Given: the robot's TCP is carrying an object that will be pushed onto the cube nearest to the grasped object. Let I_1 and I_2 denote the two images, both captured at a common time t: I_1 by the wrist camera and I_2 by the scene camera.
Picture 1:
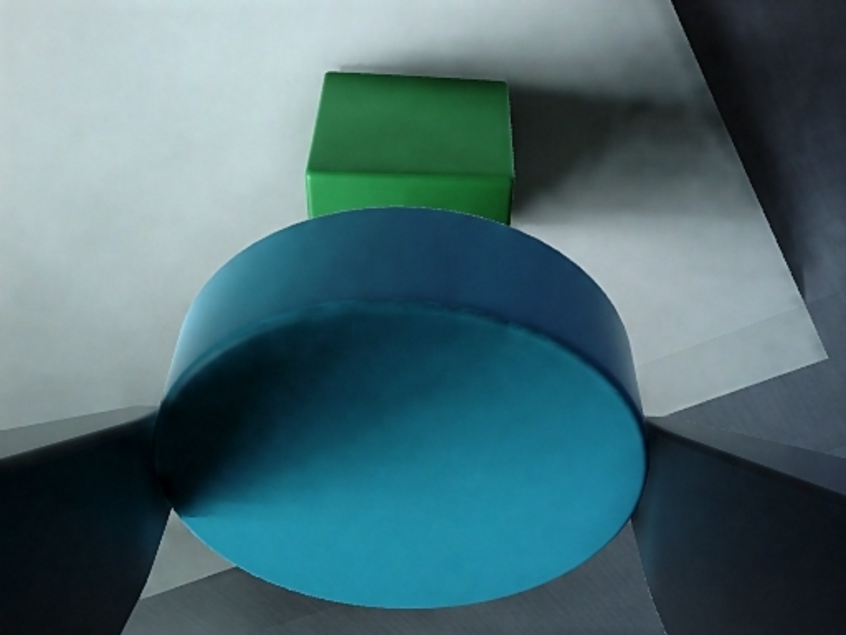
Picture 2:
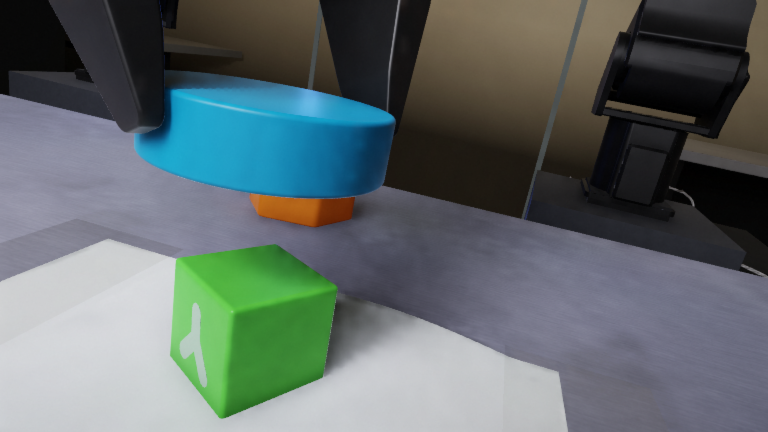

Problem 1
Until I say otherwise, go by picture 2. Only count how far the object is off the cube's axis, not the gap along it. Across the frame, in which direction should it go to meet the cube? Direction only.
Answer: right
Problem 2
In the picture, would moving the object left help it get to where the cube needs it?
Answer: No
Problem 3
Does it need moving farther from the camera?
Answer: No.
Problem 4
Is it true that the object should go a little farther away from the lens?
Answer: No
